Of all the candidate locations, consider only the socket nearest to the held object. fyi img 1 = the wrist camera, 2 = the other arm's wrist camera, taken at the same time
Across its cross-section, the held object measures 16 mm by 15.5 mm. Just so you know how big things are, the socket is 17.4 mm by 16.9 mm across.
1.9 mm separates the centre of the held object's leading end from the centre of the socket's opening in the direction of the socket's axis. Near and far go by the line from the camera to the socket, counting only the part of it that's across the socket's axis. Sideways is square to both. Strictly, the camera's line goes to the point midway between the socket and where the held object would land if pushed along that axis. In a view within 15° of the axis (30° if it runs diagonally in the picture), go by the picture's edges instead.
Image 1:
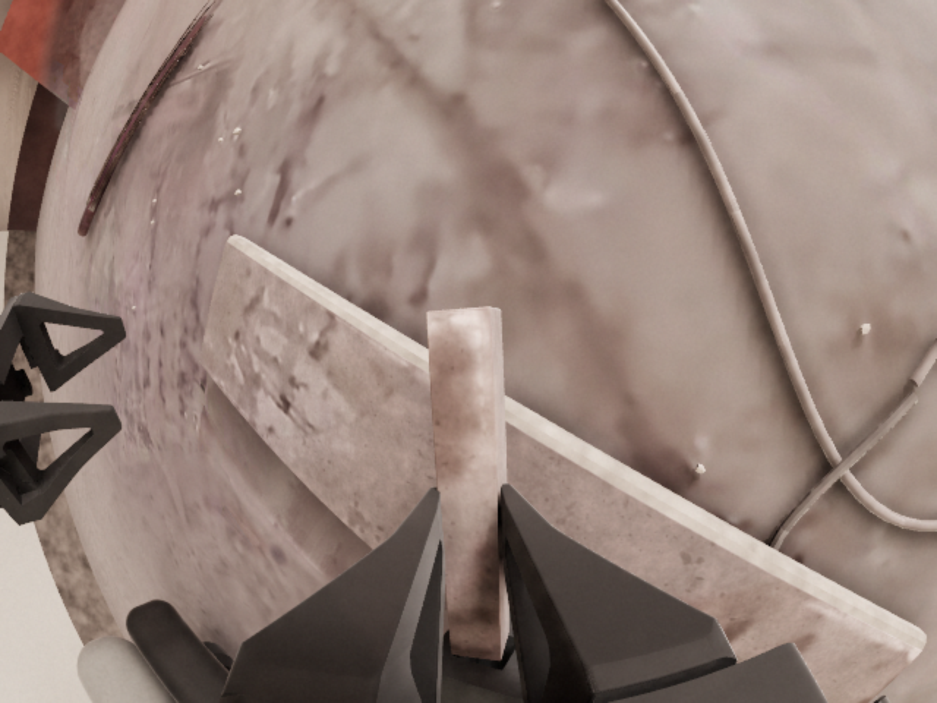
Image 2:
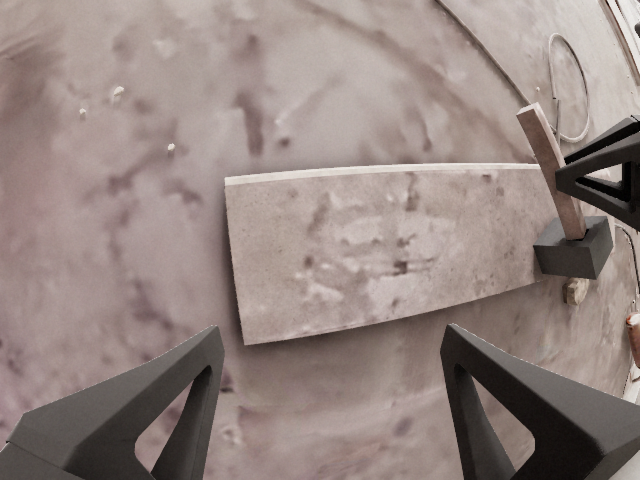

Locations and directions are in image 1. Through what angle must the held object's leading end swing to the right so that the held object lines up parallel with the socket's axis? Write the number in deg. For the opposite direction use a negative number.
-1
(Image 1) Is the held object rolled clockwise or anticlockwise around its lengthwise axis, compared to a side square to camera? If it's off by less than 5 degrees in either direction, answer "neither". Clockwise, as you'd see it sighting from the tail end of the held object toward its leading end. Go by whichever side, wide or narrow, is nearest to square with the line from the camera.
clockwise
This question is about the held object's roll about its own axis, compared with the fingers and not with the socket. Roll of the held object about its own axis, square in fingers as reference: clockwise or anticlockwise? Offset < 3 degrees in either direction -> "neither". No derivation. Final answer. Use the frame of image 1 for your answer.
clockwise
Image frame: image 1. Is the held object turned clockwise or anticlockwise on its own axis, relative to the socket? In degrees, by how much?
anticlockwise, 12 degrees
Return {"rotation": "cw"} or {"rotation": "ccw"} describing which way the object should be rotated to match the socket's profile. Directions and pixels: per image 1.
{"rotation": "cw"}
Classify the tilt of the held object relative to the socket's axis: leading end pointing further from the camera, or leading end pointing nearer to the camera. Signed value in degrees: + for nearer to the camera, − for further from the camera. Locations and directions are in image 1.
0
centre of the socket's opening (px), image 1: (487, 647)
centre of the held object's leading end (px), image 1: (481, 643)
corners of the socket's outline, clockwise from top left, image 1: (475, 626), (521, 638), (502, 670), (452, 655)
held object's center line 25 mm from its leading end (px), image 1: (478, 586)
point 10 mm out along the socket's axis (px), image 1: (487, 626)
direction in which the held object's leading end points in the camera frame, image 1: [0.05, 1.00, 0.06]
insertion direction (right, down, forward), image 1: [0.02, 1.00, 0.06]
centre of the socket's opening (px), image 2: (577, 234)
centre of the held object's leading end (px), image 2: (577, 233)
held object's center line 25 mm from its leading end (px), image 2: (568, 206)
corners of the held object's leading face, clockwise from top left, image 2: (570, 229), (586, 227), (583, 238), (566, 240)
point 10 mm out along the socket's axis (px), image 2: (574, 223)
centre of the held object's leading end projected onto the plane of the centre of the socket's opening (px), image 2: (577, 235)
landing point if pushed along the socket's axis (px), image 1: (481, 647)
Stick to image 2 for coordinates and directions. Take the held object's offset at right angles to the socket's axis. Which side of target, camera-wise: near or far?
Near.
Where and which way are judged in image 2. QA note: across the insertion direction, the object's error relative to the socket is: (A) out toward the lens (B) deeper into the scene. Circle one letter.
A
